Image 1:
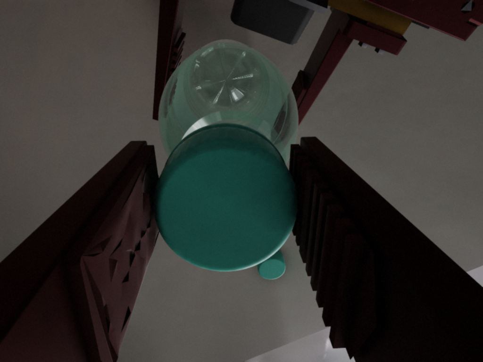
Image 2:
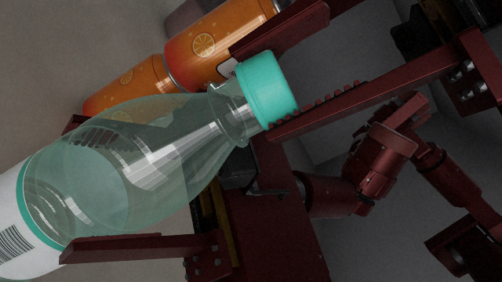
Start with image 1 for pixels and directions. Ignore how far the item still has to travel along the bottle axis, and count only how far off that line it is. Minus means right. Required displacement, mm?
-1.8 mm

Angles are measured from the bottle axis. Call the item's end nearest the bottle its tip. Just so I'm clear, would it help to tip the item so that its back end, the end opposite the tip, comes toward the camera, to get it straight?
No

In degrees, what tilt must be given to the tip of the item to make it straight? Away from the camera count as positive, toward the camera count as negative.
-5°
